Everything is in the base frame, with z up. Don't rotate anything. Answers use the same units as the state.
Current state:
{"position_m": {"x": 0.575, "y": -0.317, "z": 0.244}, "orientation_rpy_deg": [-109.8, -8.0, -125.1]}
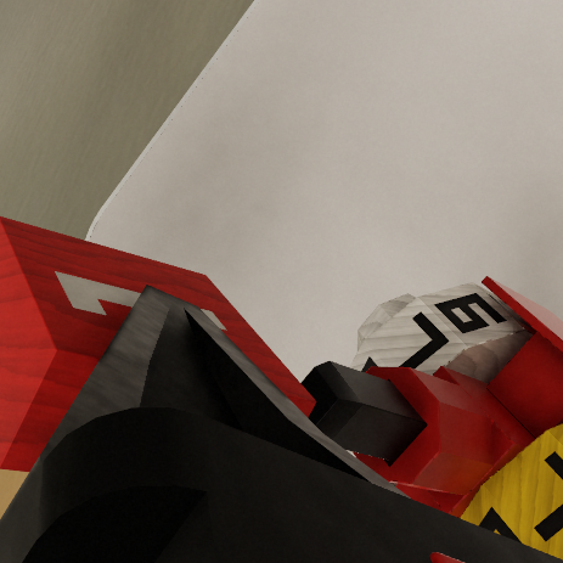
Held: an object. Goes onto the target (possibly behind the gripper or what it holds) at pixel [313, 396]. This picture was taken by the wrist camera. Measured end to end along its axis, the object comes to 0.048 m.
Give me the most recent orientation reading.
[-109.8, -8.0, -125.1]

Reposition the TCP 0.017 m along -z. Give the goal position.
{"x": 0.575, "y": -0.317, "z": 0.227}
